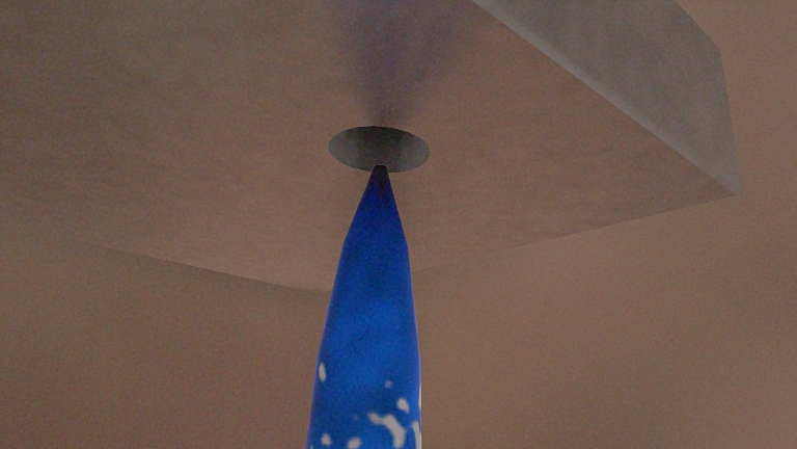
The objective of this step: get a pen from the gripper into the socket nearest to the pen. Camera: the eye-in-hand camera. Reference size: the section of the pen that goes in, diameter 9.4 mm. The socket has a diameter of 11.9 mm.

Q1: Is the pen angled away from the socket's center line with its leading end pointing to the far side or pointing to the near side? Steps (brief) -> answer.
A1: Leading end at (380, 167)
20 mm back along its center line: (369, 338)
If it were straight, that would be at (368, 341)
The difference has a component of 2.3 px to the near side
At about 1.36 px/mm, that's 2.3 / 1.36 = 1.7 mm
Its back end leans asin(1.7 / 20) = 5° that way, so its leading end points to the far side
Answer: far side
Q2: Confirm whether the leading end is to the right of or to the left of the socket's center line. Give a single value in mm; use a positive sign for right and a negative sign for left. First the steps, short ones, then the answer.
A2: Leading end at (380, 167), socket at (379, 151)
Gap along the axis ≈ 2.1 mm
Pushed straight in, it lands at (381, 151)
Its miss has a component of 2.1 px right
Scale that way ≈ 8.51 px/mm
Offset = 2.1 / 8.51 = 0.2 mm
Answer: +0.2
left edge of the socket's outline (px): (327, 147)
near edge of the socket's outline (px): (380, 126)
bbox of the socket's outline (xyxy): [328, 126, 429, 172]
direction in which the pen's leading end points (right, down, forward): [0.04, -0.91, 0.41]
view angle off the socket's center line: 63 degrees
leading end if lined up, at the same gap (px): (378, 167)
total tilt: 5 degrees
